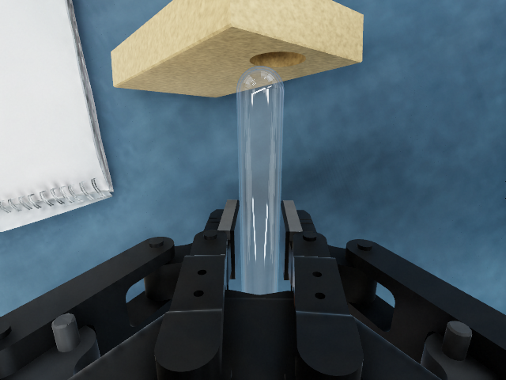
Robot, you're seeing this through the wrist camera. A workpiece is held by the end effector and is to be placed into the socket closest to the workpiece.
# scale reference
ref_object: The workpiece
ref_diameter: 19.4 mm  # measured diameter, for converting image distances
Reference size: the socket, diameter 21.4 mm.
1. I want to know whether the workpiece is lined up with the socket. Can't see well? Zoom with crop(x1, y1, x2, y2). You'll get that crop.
crop(130, 10, 350, 230)
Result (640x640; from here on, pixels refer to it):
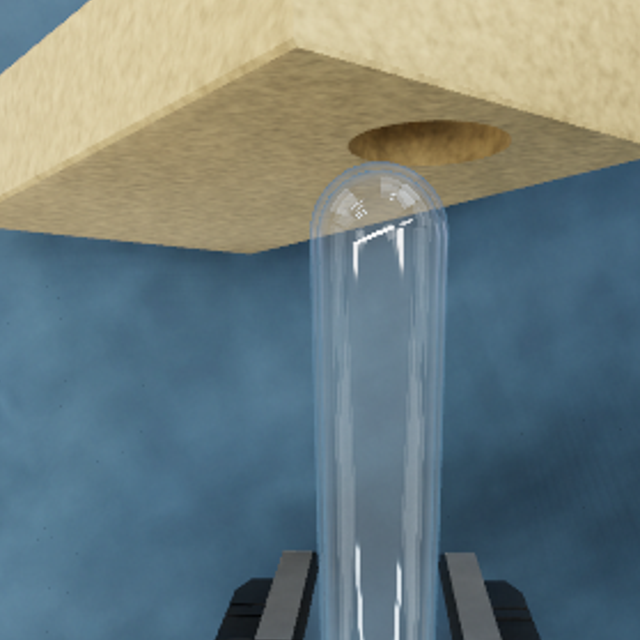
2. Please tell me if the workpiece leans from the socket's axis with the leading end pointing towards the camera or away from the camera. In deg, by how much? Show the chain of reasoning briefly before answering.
If it were straight, the workpiece would be seen about 76° from end-on
It's seen about 92° from end-on
Its tail end leans 92 - 76 = 16° away from the camera, so its leading end points towards the camera
Answer: 16° towards
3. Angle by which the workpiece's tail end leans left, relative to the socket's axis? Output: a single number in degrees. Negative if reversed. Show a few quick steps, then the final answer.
Leading end at (379, 161)
50 mm back along its center line: (378, 503)
If it were straight, that would be at (384, 528)
The difference has a component of 8.0 px left
At about 6.66 px/mm, that's 8.0 / 6.66 = 1.2 mm
Its tail end leans asin(1.2 / 50) = 1° that way, so its leading end points right
Answer: 1
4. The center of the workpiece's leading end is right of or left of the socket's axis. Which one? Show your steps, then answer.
Leading end at (379, 161), socket at (429, 145)
Gap along the axis ≈ 0.9 mm
Pushed straight in, it lands at (378, 154)
Its miss has a component of 50.3 px left
Scale that way ≈ 7.52 px/mm
Offset = 50.3 / 7.52 = 6.7 mm
Answer: Left
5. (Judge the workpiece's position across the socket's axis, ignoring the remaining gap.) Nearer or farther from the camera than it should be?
farther
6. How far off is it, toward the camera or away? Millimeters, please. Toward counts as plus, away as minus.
-3.8 mm
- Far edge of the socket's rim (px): (427, 165)
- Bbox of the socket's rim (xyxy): [347, 120, 511, 165]
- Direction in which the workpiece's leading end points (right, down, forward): [-0.01, -0.92, -0.40]
